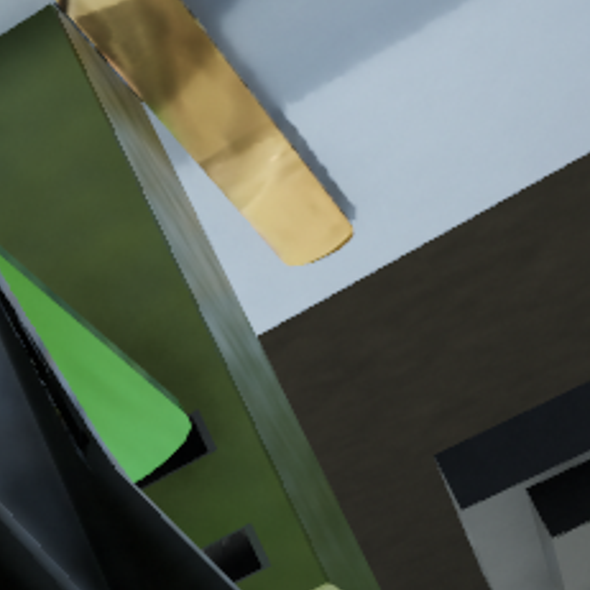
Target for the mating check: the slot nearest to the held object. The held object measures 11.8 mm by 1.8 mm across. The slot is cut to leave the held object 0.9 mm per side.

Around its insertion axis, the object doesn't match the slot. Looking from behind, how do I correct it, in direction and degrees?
Clockwise by 7°
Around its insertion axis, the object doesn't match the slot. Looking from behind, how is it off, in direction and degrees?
Counter-clockwise by 7°
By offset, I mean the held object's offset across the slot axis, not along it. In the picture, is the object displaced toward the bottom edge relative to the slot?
Yes
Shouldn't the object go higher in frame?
Yes
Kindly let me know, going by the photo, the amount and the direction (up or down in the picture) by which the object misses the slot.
Down, 1 mm
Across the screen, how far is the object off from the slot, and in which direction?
3 mm to the right
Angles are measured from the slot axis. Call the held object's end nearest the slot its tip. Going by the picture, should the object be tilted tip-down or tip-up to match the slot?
tip-up
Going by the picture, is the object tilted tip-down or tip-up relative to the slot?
tip-down
